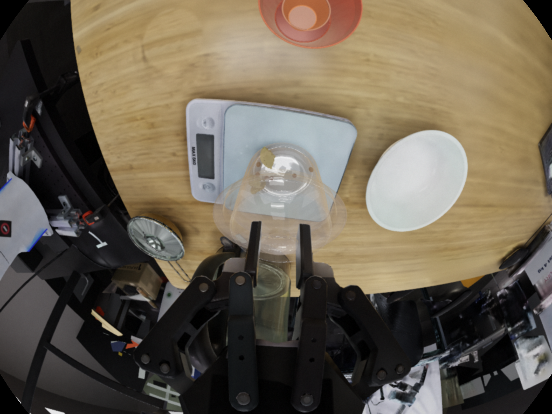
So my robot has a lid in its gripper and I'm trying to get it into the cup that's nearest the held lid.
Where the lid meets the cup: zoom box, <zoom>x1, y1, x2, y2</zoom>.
<zoom>160, 60, 410, 310</zoom>
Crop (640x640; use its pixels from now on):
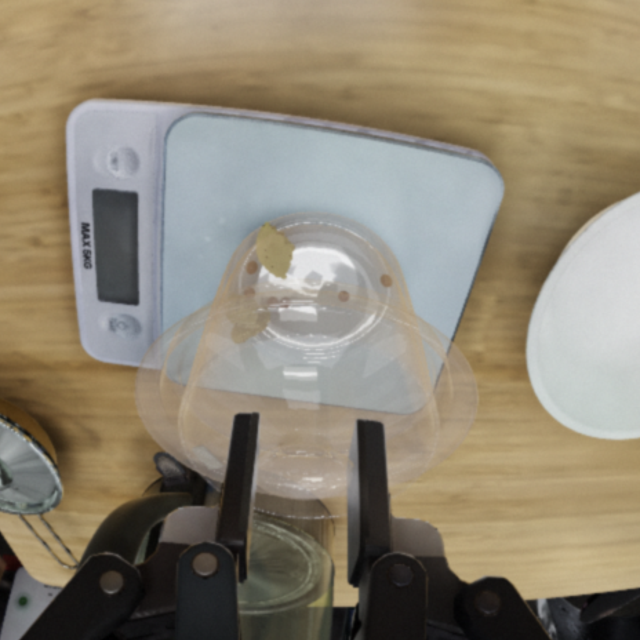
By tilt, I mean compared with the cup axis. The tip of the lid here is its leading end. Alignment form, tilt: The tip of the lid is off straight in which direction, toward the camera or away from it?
The tip is off straight by 12.6° toward the camera.
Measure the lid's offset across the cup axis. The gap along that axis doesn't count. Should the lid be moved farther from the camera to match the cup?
Yes
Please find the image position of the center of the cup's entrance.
(308, 441)
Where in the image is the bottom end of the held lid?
(306, 382)
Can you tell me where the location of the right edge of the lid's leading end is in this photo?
(445, 387)
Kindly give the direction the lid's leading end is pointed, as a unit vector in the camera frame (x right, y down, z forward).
[0.04, -0.79, 0.61]
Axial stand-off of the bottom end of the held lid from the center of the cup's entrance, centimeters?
0.95 cm
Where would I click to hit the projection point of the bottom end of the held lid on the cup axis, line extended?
(307, 462)
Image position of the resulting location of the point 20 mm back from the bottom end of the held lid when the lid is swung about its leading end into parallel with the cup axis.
(304, 432)
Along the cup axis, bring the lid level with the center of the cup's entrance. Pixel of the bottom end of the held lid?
(307, 361)
